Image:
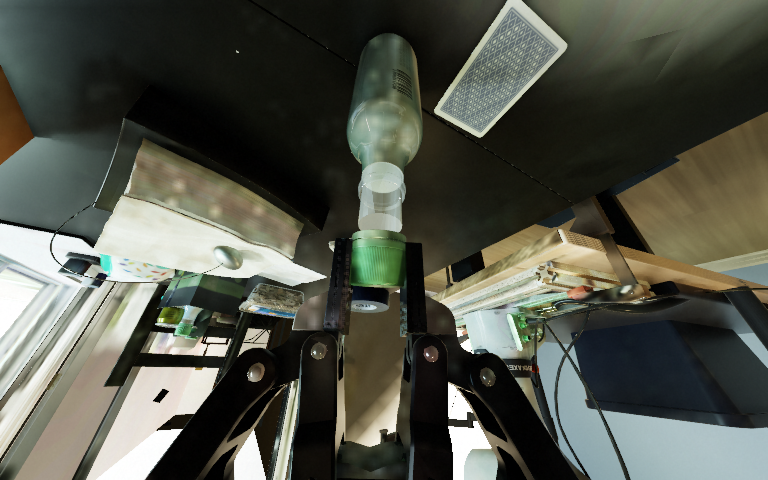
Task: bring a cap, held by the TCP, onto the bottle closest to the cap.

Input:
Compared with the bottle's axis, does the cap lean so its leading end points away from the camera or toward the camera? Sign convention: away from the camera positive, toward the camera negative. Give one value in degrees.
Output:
-16
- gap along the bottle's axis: 0.0050 m
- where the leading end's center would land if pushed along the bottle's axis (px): (379, 228)
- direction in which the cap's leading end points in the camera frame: [0.04, -0.97, 0.25]
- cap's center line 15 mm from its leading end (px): (377, 269)
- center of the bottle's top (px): (380, 226)
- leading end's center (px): (379, 237)
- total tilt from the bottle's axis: 16°
